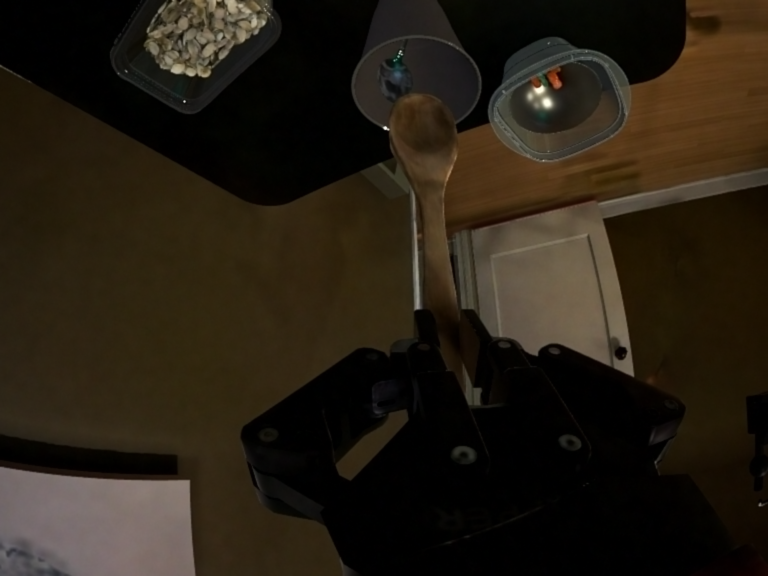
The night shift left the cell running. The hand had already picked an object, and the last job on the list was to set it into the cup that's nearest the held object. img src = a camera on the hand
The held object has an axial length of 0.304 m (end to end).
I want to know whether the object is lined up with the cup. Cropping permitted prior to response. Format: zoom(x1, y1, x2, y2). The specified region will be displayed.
zoom(320, 0, 560, 240)
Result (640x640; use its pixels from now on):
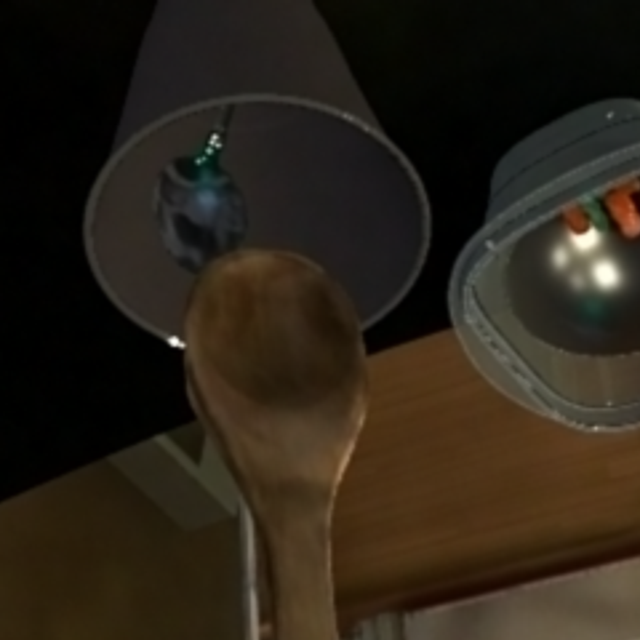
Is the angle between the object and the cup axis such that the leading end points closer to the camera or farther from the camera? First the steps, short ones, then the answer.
Leading end at [263, 256]
50 mm back along its center line: [278, 375]
If it were straight, that would be at [275, 380]
The difference has a component of 4.8 px closer to the camera
At about 2.69 px/mm, that's 4.8 / 2.69 = 1.8 mm
Its back end leans asin(1.8 / 50) = 2° that way, so its leading end points farther from the camera
Answer: Farther
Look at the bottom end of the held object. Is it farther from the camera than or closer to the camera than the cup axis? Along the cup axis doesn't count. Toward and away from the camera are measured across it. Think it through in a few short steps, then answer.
Leading end at [263, 256], cup at [258, 242]
Gap along the axis ≈ 1.2 mm
Pushed straight in, it lands at [263, 254]
Its miss has a component of 11.6 px farther from the camera
Scale that way ≈ 2.65 px/mm
Offset = 11.6 / 2.65 = 4.4 mm
Answer: Farther
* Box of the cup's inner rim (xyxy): [90, 104, 424, 356]
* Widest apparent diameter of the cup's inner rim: 334 px
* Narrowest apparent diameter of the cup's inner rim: 250 px
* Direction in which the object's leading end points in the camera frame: [-0.01, -0.93, 0.38]
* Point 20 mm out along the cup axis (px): [263, 287]
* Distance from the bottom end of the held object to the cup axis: 4.5 mm
